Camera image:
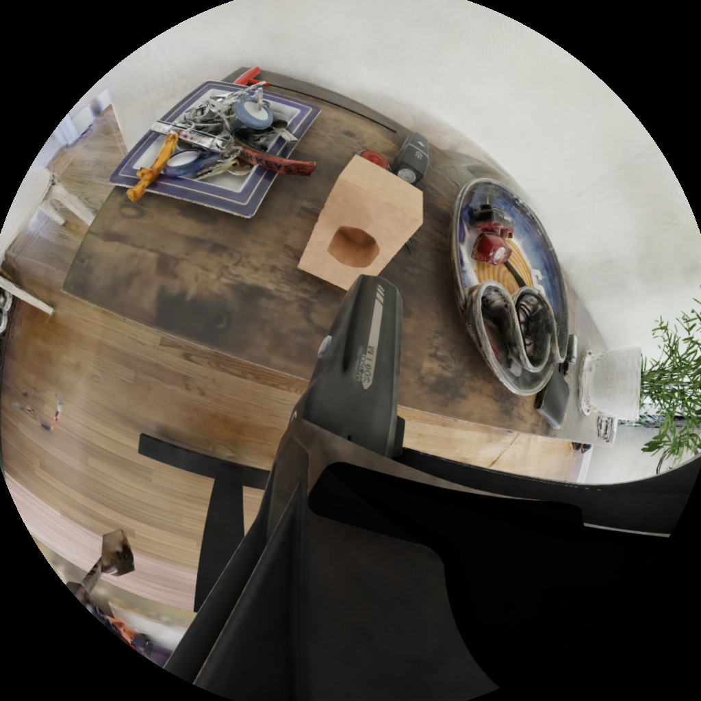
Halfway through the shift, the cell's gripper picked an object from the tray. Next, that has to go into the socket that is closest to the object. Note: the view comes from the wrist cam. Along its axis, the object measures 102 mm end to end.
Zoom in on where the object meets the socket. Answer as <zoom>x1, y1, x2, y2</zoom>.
<zoom>230, 110, 590, 470</zoom>
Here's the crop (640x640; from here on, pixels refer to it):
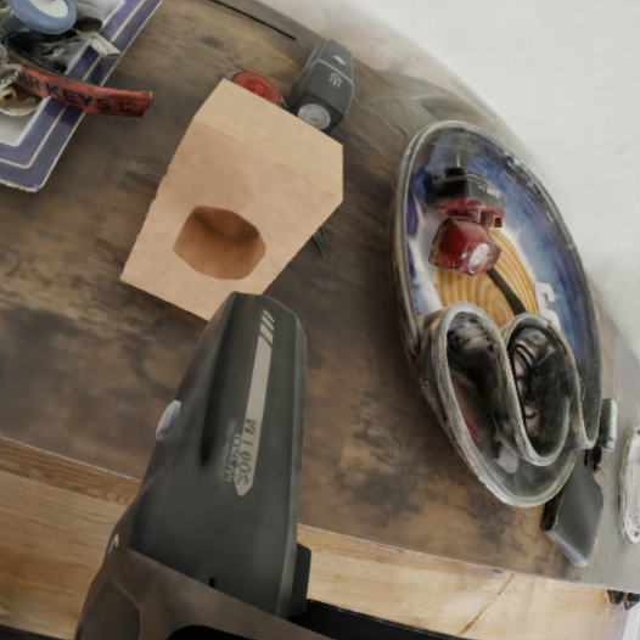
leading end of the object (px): [252, 328]
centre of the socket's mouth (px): [217, 244]
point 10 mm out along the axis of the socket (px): [211, 262]
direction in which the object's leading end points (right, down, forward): [0.19, -0.80, 0.57]
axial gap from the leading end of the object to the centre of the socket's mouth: 38.0 mm
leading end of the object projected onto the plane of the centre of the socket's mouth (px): [270, 248]
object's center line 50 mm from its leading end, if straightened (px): [214, 495]
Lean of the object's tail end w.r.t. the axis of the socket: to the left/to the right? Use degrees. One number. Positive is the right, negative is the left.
0
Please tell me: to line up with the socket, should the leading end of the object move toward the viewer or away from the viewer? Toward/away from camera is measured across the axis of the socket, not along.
away
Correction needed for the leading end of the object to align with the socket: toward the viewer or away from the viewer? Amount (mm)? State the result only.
away, 5.0 mm
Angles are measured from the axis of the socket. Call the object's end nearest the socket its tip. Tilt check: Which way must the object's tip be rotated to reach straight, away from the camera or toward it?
The tip must be rotated 6° toward the camera.
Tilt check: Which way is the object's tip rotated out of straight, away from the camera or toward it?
The tip is rotated 6° away from the camera.
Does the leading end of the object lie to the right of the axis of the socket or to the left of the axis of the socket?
right
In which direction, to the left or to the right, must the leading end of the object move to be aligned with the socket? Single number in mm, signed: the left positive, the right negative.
17.3
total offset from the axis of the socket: 18.0 mm
